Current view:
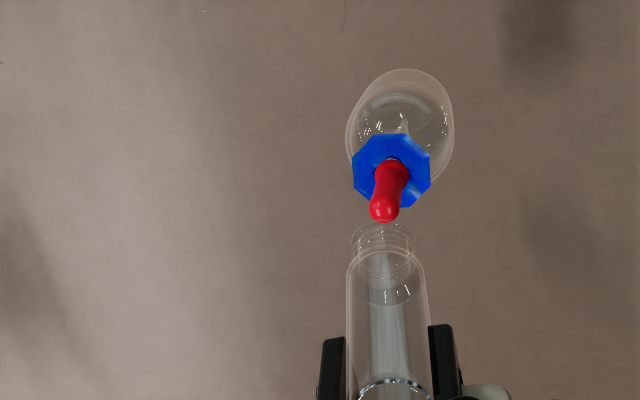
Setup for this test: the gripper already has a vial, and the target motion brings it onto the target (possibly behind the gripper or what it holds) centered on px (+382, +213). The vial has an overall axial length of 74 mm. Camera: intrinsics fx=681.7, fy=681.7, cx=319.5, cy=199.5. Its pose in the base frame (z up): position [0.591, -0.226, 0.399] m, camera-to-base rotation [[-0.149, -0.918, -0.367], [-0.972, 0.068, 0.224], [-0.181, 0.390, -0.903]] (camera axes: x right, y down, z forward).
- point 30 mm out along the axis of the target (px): [374, 246]

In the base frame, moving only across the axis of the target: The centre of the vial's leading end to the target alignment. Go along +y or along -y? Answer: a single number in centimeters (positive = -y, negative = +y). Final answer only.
-0.3

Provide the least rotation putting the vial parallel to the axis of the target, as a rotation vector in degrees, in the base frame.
[-6, 14, 0]

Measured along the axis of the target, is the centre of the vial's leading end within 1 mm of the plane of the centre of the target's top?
no
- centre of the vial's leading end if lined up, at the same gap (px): [374, 246]

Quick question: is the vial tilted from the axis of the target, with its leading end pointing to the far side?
no

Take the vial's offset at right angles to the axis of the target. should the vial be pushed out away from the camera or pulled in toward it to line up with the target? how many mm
pushed out away from the camera, 2 mm

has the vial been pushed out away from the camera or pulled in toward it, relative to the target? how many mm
pulled in toward the camera, 2 mm

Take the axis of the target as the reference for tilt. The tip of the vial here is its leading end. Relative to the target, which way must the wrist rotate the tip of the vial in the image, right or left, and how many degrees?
Right, 10.4 degrees

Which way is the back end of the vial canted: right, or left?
It's canted right.

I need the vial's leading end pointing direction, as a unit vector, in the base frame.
[0.25, 0.11, -0.96]

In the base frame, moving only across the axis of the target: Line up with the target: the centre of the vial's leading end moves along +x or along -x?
-x
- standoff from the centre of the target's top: 3.0 cm
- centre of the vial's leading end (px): [382, 242]
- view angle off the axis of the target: 24.8°
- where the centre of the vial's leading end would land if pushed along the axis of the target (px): [389, 209]
